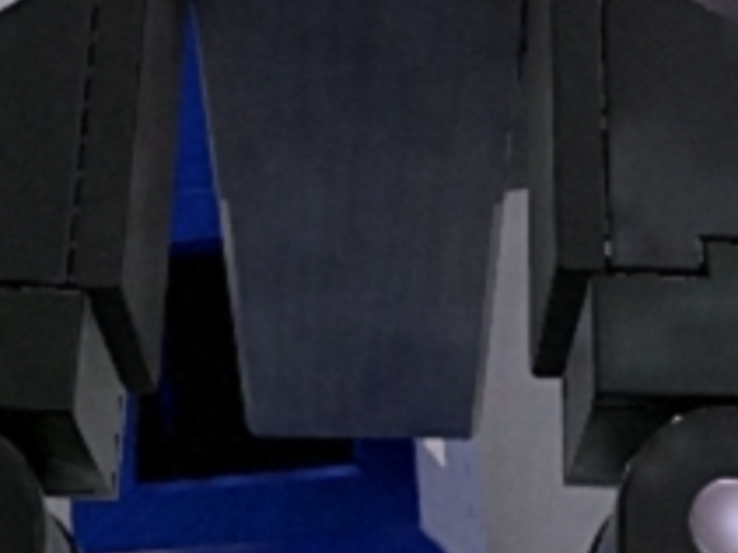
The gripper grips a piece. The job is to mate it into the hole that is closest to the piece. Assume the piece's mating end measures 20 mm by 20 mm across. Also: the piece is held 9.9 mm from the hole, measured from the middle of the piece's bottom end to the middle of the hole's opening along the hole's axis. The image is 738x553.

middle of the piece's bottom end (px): (364, 326)
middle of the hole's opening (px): (237, 357)
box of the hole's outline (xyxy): [123, 230, 357, 489]
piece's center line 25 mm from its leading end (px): (364, 212)
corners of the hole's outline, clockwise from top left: (123, 252), (343, 230), (357, 468), (127, 489)
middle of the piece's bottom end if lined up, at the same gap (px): (215, 336)
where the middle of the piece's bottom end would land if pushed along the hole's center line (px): (380, 347)

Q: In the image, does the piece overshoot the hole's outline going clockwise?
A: Yes.

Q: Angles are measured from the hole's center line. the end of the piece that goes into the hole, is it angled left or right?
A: left

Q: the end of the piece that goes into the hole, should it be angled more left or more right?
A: right

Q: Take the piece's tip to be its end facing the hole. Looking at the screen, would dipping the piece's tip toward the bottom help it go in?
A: No

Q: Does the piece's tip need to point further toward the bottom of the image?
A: No
